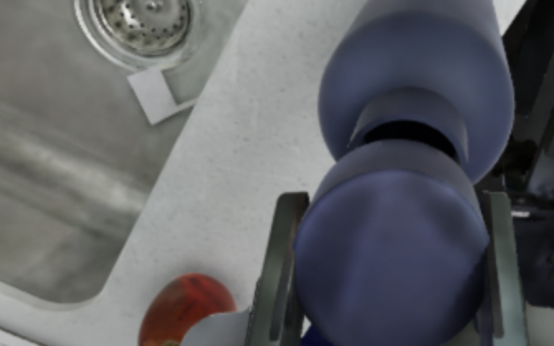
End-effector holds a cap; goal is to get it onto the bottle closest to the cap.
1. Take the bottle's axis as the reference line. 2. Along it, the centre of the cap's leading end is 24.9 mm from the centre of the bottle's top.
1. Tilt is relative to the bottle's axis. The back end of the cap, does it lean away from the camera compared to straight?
No
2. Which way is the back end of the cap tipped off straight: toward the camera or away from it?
The back end is tipped toward the camera.
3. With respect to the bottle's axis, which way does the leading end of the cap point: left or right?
left
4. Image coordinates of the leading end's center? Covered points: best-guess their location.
(396, 219)
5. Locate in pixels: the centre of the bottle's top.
(405, 170)
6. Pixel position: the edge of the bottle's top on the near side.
(415, 113)
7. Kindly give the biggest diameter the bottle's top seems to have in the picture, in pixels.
126
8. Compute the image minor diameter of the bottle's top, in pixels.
109
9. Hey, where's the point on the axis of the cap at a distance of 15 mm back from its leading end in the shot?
(394, 243)
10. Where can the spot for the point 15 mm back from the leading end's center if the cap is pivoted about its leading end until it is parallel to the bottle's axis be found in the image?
(389, 256)
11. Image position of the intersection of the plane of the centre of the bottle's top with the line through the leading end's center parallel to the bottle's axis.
(404, 170)
